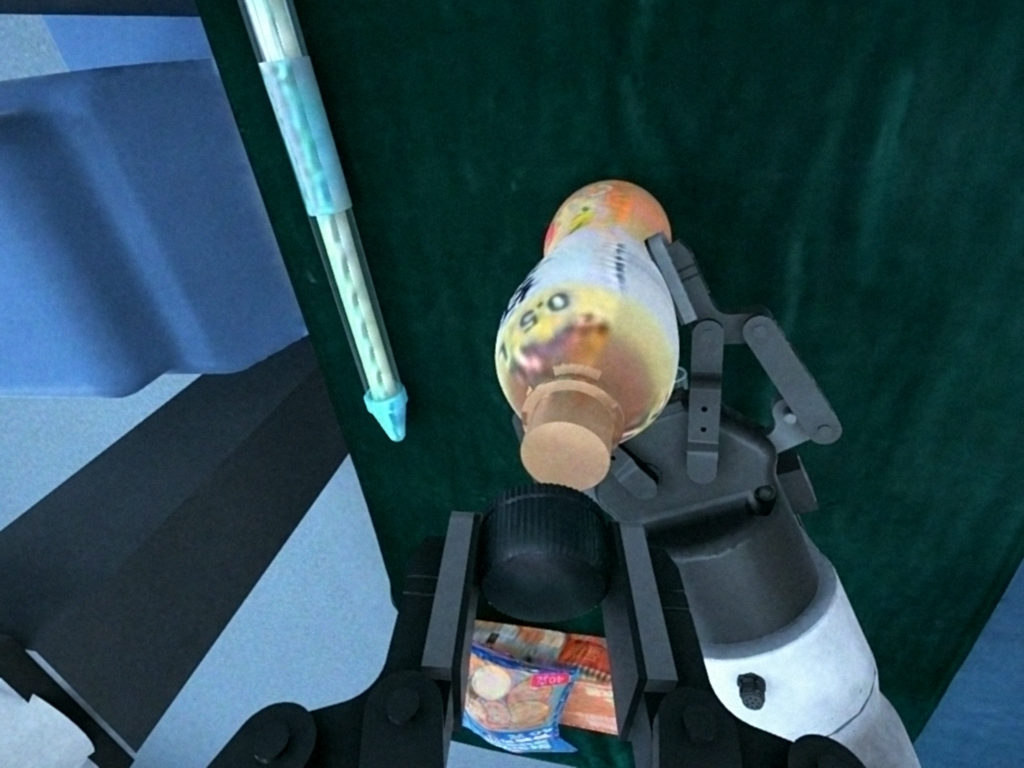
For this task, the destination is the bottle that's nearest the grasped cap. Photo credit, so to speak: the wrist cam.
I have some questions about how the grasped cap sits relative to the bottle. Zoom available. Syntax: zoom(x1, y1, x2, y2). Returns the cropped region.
zoom(440, 400, 750, 710)
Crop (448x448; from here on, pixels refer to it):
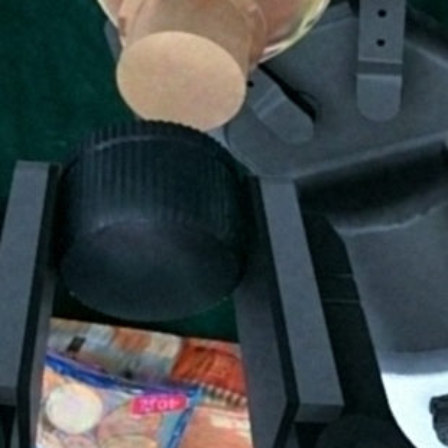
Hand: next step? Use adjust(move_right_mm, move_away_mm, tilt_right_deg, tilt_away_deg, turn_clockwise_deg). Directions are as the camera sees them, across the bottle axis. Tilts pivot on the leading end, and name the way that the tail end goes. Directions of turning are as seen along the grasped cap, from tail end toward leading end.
adjust(1.8, -0.9, -10, -2, 0)
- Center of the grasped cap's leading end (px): (148, 181)
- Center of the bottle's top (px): (179, 84)
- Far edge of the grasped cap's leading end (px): (137, 235)
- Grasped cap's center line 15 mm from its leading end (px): (149, 261)
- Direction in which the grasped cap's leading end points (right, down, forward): [0.04, -0.60, 0.80]
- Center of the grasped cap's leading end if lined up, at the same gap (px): (159, 180)
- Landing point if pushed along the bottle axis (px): (169, 85)
